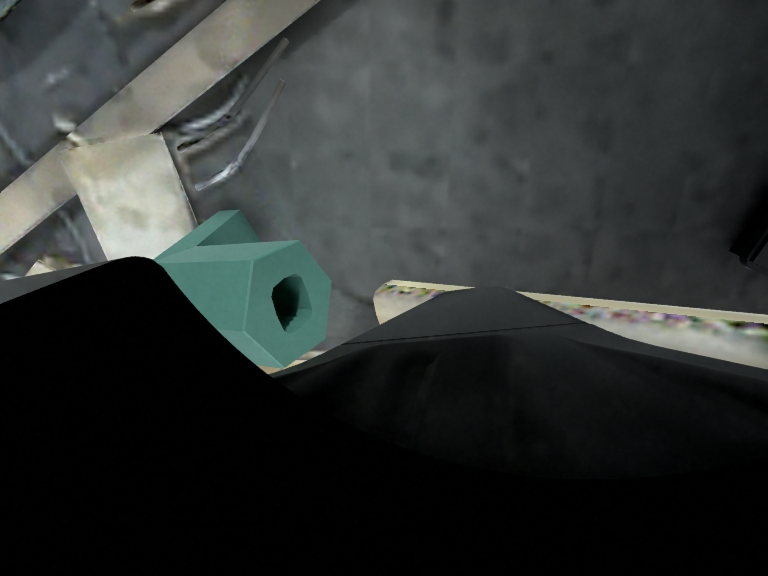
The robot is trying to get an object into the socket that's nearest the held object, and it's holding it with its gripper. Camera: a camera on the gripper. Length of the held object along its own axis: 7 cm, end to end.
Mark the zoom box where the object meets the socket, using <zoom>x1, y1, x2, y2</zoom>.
<zoom>220, 200, 410, 390</zoom>
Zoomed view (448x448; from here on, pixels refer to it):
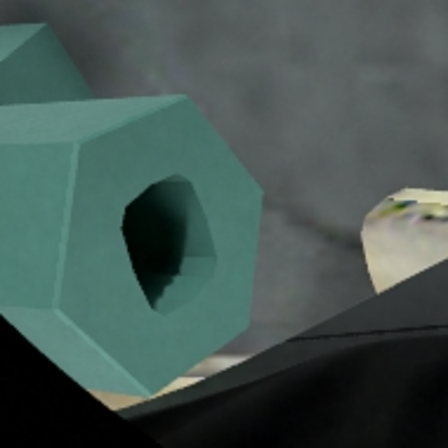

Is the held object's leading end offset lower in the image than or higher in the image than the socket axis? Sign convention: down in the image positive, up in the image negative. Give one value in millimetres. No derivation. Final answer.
-0.5

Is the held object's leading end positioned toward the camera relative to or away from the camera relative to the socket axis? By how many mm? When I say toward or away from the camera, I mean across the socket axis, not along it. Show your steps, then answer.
Leading end at (388, 247), socket at (171, 243)
Gap along the axis ≈ 21.3 mm
Pushed straight in, it lands at (223, 241)
Its miss has a component of 52.0 px away from the camera
Scale that way ≈ 6.72 px/mm
Offset = 52.0 / 6.72 = 7.7 mm
Final answer: away, 7.7 mm

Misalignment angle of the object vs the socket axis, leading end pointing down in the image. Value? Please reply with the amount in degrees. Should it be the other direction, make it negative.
-4

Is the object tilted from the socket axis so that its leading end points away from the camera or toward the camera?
away

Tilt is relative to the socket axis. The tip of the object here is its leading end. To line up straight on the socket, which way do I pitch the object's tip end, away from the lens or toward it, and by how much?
Toward the lens, 8°

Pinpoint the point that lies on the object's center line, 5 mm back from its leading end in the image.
(428, 253)

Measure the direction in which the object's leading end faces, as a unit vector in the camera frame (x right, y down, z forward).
[-0.73, -0.08, 0.68]

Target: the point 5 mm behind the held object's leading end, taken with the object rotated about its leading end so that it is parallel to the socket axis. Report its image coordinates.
(433, 249)
